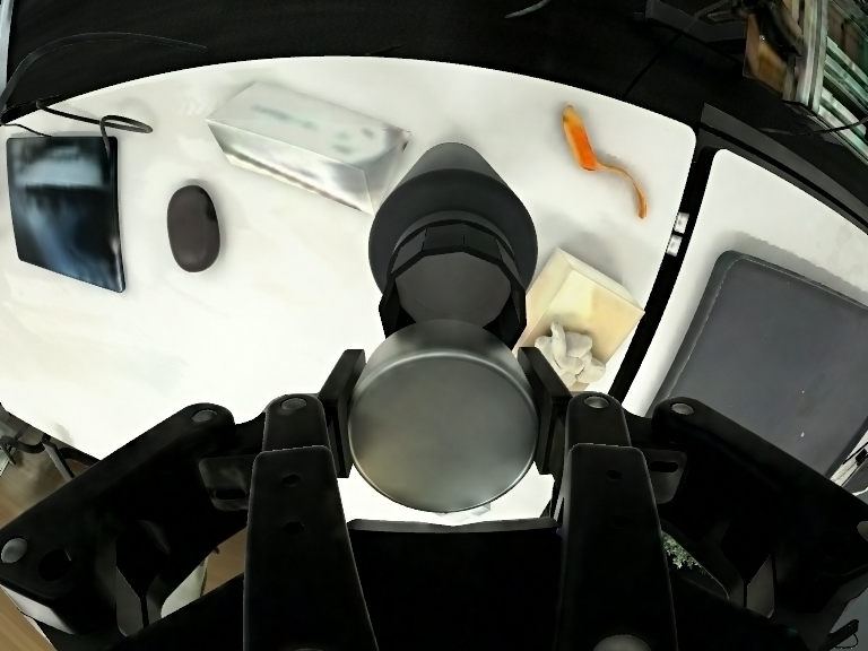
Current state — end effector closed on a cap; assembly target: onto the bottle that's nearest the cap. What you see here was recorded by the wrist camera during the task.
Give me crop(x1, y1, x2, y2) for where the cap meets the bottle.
crop(250, 180, 630, 560)
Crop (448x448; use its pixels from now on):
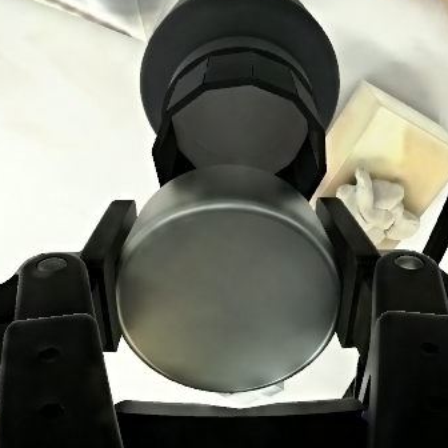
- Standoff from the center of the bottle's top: 11 mm
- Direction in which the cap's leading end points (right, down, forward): [0.03, -0.27, 0.96]
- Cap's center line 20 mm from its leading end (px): [226, 301]

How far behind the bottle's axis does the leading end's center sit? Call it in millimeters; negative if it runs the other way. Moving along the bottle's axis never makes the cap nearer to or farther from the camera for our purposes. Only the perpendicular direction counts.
22

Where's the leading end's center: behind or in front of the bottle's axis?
Behind
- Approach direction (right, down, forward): [0.04, -0.50, 0.86]
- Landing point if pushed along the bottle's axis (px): [228, 232]

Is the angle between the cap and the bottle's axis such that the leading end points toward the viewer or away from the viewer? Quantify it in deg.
Away, 14 degrees

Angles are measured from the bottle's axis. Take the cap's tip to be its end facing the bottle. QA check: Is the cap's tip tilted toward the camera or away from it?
The tip is tilted 14° away from the camera.
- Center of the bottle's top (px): [240, 161]
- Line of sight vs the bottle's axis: 29 degrees
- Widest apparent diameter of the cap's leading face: 195 px
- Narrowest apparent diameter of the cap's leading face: 174 px
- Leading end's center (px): [227, 259]
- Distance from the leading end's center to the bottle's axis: 22 mm
